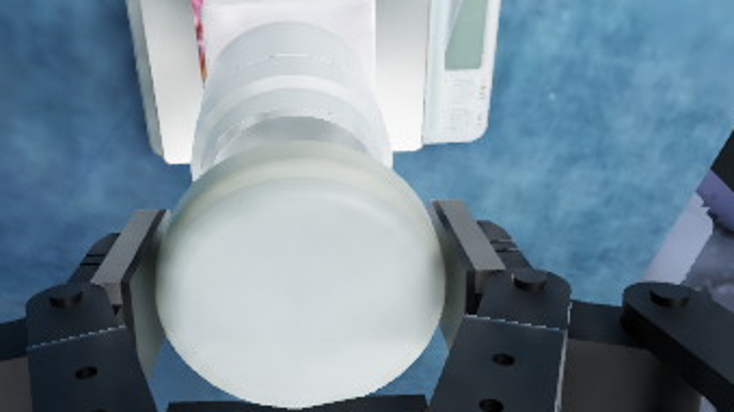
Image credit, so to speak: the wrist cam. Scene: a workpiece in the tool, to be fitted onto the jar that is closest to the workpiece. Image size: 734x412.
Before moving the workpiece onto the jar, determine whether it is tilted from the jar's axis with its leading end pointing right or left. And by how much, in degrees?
right, 2 deg
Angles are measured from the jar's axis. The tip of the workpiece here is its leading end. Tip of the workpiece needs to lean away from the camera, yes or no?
No
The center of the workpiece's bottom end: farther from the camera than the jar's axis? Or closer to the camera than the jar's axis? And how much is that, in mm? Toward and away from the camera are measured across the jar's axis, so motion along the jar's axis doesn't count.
closer, 0.3 mm
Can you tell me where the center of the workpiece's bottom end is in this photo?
[299, 264]
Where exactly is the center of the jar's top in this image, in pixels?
[293, 191]
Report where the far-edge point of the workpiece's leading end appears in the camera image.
[306, 370]
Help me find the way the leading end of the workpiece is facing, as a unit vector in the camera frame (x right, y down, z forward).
[-0.01, -0.42, 0.91]
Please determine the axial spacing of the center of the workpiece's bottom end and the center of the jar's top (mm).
26.2 mm
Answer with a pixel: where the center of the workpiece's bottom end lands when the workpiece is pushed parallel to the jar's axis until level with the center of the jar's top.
[294, 190]
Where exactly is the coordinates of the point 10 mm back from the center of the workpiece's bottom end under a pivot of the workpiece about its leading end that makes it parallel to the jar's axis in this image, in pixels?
[302, 298]
